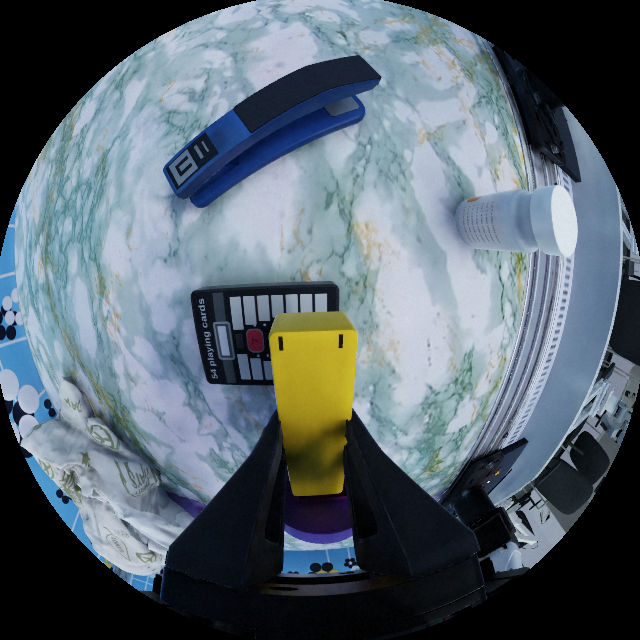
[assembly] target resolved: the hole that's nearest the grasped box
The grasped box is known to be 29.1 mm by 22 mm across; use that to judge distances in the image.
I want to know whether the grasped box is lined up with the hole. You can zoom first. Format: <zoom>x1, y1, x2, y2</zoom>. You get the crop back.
<zoom>200, 290, 460, 550</zoom>
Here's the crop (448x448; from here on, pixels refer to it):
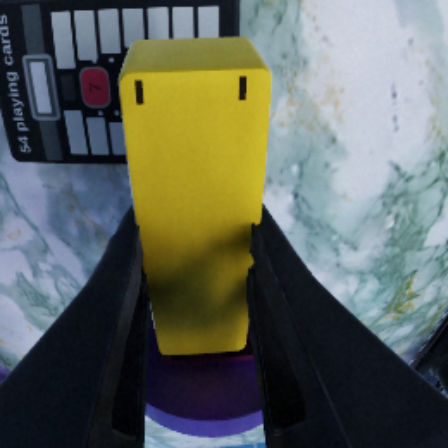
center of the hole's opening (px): (210, 331)
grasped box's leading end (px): (200, 329)
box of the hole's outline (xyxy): [167, 302, 258, 360]
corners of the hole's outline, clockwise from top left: (167, 307), (248, 302), (258, 353), (167, 360)
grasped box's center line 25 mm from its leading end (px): (199, 291)
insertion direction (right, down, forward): [0.01, 0.96, 0.30]
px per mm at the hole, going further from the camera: 2.1
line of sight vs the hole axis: 31 degrees
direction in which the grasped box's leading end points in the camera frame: [0.01, 0.95, 0.31]
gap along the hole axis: 6.1 mm
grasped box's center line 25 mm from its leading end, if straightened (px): (198, 290)

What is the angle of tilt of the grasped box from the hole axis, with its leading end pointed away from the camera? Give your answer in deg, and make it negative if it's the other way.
1

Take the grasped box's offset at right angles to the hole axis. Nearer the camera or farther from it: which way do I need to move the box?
Farther from it.

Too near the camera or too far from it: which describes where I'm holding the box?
Too near the camera.
